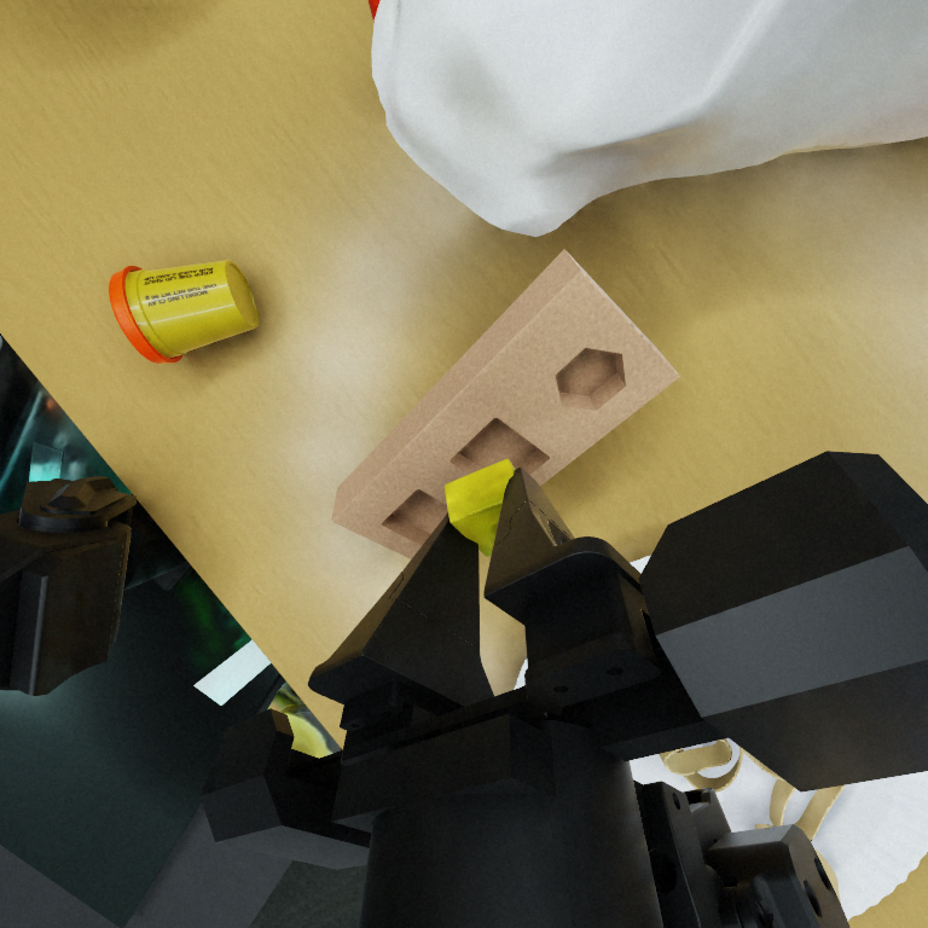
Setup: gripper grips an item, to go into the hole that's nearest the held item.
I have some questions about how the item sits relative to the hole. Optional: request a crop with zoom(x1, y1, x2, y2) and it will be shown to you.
zoom(370, 360, 590, 580)
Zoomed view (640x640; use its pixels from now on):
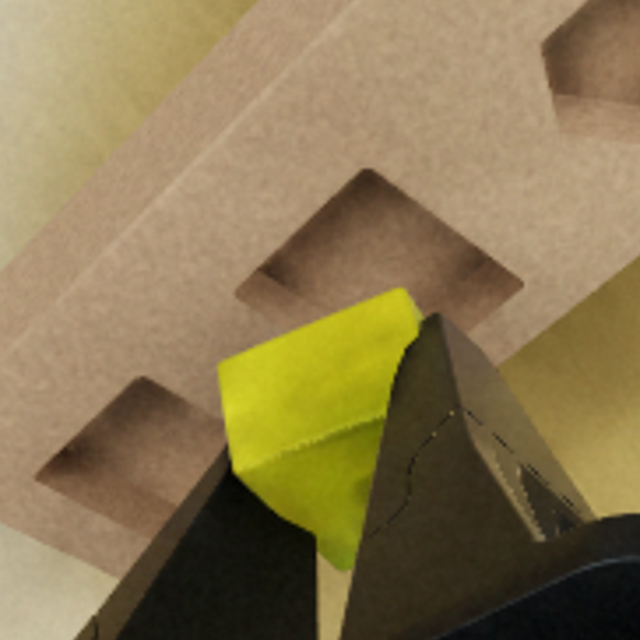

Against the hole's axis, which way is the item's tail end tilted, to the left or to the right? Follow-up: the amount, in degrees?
0°

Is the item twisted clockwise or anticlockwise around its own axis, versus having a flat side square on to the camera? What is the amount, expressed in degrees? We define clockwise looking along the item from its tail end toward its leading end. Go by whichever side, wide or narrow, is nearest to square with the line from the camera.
18° anticlockwise

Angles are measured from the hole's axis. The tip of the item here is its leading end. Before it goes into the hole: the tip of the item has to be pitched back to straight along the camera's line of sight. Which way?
Away from the lens
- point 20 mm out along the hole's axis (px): (399, 383)
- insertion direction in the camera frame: [-0.07, -0.65, 0.76]

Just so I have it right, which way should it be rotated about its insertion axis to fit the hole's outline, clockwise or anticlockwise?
Anticlockwise

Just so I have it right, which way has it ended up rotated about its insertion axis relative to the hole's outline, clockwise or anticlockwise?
Clockwise
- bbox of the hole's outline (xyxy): [227, 164, 529, 395]
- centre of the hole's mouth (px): (379, 288)
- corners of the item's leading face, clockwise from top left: (210, 359), (402, 280), (489, 406), (316, 471)
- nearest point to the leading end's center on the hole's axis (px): (397, 376)
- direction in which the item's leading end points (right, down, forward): [-0.11, -0.75, 0.65]

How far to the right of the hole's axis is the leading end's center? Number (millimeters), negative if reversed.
-6

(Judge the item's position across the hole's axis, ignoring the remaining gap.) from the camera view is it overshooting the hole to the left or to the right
to the left
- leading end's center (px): (355, 383)
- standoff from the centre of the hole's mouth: 19 mm
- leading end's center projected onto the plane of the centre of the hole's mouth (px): (340, 294)
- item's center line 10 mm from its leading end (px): (367, 444)
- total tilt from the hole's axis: 9°
